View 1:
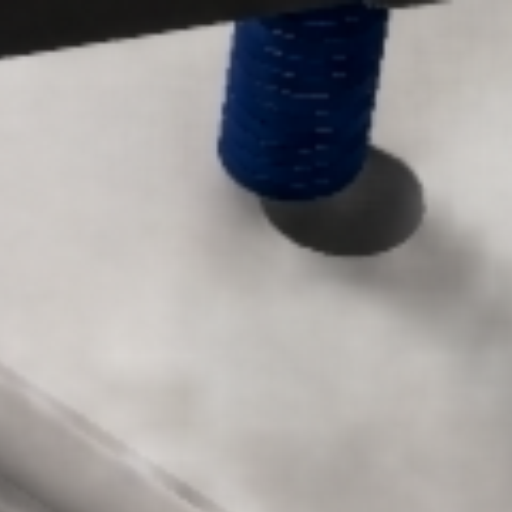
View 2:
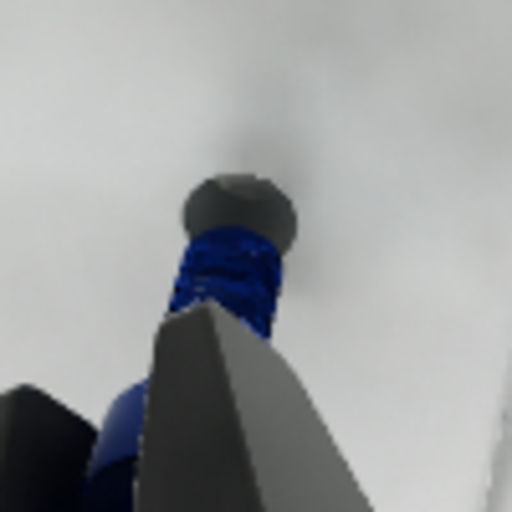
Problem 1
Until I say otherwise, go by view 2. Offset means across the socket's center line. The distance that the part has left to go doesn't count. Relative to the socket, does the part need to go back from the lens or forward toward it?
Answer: Forward toward the lens, 3.7 mm.
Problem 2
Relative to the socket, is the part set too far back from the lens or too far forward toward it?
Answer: Too far back from the lens, 3.7 mm.
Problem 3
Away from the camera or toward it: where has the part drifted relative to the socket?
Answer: Away from it
